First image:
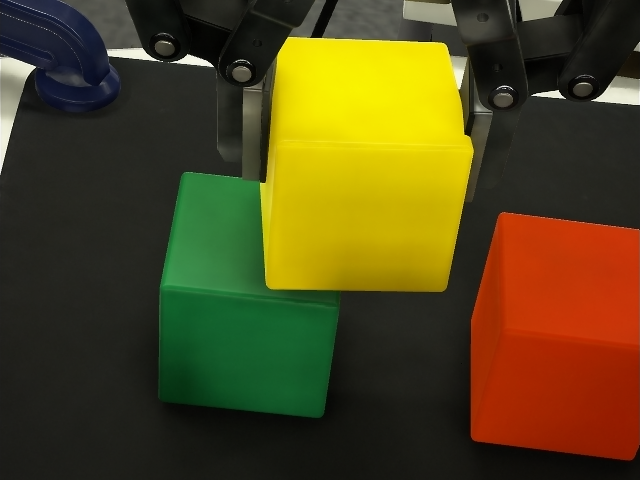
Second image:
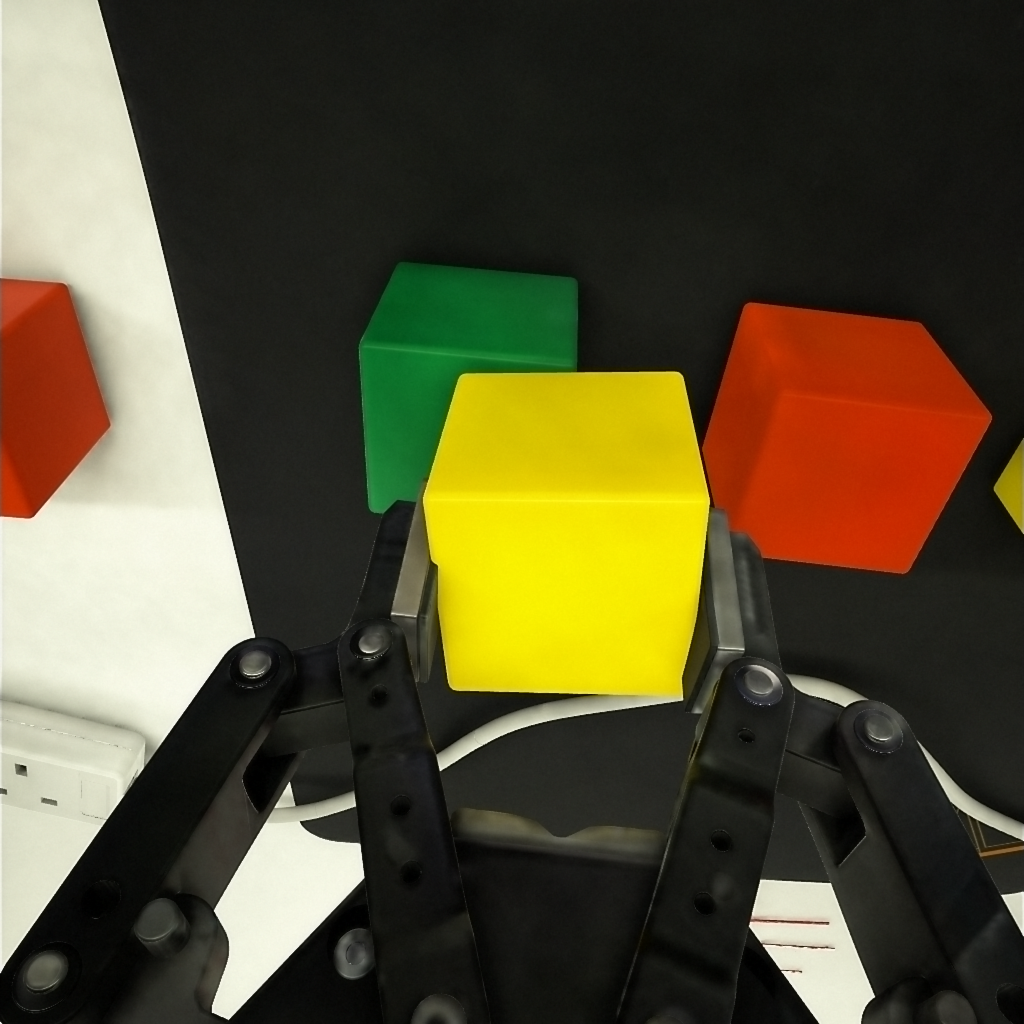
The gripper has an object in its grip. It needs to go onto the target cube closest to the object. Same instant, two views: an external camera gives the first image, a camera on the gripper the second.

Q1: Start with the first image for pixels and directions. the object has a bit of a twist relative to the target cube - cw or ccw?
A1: ccw
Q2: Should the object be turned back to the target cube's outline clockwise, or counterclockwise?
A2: clockwise
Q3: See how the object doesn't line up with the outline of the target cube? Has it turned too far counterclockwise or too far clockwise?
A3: counterclockwise
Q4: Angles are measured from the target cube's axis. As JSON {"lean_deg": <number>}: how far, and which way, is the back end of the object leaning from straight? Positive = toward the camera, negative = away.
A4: {"lean_deg": -3}
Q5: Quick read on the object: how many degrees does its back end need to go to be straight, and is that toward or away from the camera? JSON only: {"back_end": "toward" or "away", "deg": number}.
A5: {"back_end": "toward", "deg": 3}
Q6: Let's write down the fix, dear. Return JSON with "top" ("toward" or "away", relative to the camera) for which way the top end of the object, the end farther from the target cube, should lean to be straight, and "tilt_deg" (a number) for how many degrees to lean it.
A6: {"top": "toward", "tilt_deg": 3}
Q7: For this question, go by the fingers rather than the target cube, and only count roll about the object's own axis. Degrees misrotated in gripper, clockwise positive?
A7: -7°
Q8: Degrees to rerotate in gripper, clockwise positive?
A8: +7°
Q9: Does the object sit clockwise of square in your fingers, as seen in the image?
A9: No
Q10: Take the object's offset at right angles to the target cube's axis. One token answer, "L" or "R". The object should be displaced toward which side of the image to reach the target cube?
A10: L
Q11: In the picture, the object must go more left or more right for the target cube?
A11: More left
